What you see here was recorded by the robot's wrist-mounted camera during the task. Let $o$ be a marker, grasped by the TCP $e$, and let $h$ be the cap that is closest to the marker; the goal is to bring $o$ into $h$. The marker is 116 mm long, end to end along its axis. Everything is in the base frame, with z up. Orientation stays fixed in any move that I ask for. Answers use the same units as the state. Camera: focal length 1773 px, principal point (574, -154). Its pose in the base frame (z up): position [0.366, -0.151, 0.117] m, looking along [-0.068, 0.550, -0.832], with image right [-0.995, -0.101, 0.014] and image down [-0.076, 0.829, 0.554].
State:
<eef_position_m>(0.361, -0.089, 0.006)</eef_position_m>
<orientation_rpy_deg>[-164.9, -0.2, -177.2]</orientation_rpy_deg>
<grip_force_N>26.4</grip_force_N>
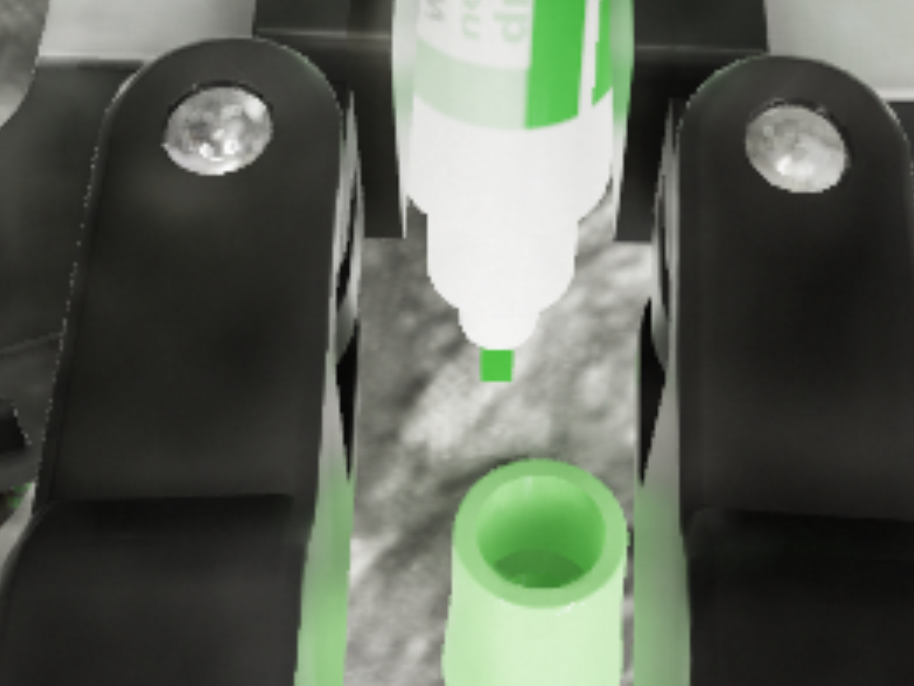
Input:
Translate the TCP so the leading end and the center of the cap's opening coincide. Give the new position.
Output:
(0.355, -0.060, 0.002)
